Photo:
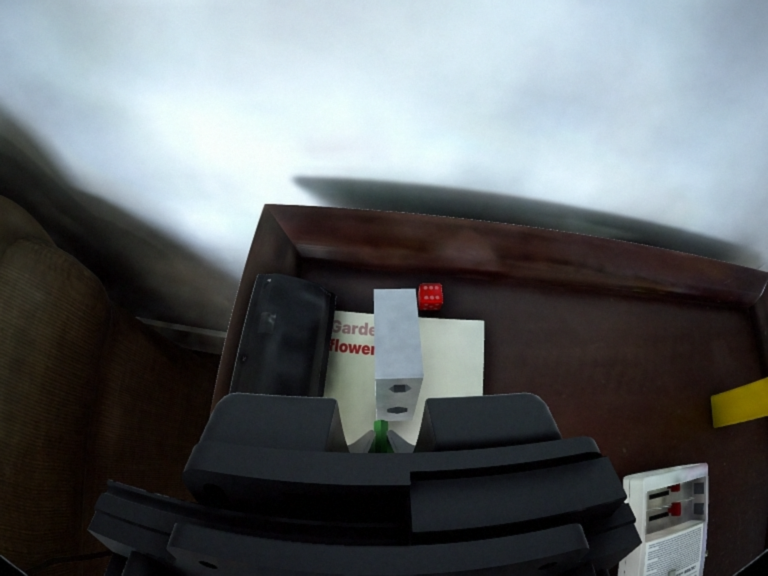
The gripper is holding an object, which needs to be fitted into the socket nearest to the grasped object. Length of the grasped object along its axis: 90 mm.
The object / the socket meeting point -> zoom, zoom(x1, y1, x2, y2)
zoom(320, 390, 420, 490)
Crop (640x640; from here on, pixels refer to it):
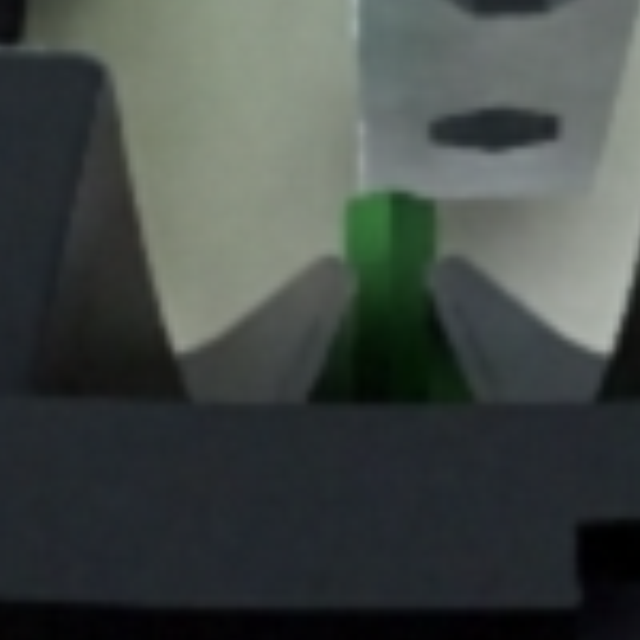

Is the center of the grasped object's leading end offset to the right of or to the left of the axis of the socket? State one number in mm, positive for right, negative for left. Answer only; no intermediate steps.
-8.2

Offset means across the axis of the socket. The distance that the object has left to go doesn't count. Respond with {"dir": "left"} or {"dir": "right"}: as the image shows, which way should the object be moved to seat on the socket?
{"dir": "right"}

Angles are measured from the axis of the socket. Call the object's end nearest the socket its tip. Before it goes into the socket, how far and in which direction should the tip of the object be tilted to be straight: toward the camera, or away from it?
13° toward the camera

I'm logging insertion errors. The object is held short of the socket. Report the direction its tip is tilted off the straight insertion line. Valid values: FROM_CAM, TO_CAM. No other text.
FROM_CAM

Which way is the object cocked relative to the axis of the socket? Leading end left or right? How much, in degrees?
Right, 1°

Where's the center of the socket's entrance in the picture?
[496, 129]

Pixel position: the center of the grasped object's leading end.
[390, 211]

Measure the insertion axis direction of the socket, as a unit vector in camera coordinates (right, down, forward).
[-0.03, -0.78, 0.62]

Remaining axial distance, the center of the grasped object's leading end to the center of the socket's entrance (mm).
6.6 mm

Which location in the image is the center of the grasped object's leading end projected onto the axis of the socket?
[499, 210]

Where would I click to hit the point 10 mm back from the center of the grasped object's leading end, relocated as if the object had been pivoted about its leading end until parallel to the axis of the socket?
[393, 337]

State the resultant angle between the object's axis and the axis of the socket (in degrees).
13°
